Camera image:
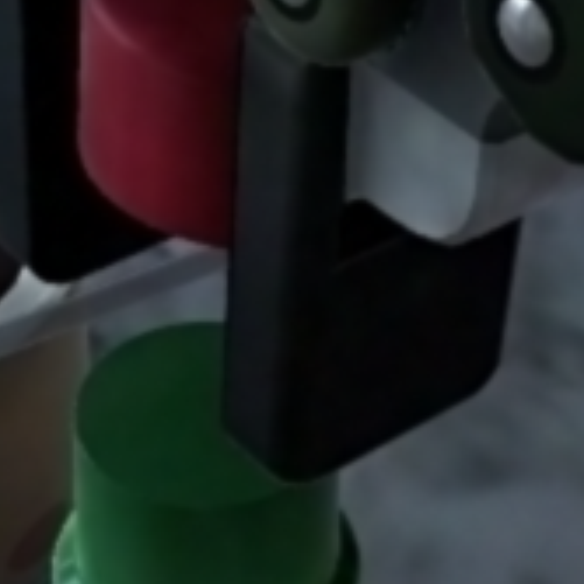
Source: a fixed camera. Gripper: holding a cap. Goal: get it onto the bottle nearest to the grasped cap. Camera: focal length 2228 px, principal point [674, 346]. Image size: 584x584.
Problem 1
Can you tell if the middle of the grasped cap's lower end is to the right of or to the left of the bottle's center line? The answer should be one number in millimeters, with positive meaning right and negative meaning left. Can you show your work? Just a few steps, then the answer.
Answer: Lower end at [251, 151], bottle at [208, 410]
Gap along the axis ≈ 27.4 mm
Pushed straight on, it lands at [246, 415]
Its miss has a component of 37.6 px right
Scale that way ≈ 12.7 px/mm
Offset = 37.6 / 12.7 = 3.0 mm
Answer: 3.0

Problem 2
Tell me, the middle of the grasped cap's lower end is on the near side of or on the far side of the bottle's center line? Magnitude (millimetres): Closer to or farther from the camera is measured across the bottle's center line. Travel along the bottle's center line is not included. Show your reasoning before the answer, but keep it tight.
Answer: Lower end at [251, 151], bottle at [208, 410]
Gap along the axis ≈ 27.4 mm
Pushed straight on, it lands at [246, 415]
Its miss has a component of 5.1 px to the near side
Scale that way ≈ 8.94 px/mm
Offset = 5.1 / 8.94 = 0.6 mm
Answer: 0.6 mm to the near side

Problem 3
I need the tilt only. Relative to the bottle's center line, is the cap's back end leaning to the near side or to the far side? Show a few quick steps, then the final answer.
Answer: If it were straight, the cap would be seen about 51° from end-on
It's seen about 54° from end-on
Its back end leans 54 - 51 = 3° to the far side, so its lower end points to the near side
Answer: Far side

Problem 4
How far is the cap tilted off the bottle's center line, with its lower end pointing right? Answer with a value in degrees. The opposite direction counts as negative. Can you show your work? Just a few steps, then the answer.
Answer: Lower end at [251, 151]
10 mm back along its center line: [261, 33]
If it were straight, that would be at [253, 38]
The difference has a component of 7.8 px right
At about 14.75 px/mm, that's 7.8 / 14.75 = 0.5 mm
Its back end leans asin(0.5 / 10) = 3° that way, so its lower end points left
Answer: -3
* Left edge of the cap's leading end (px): [78, 138]
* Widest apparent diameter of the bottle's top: 270 px
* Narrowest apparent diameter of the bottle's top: 188 px
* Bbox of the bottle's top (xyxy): [71, 319, 341, 508]
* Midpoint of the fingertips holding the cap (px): [242, 314]
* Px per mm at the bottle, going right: 12.7
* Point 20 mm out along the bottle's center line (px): [209, 222]
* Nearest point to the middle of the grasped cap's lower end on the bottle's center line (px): [209, 144]
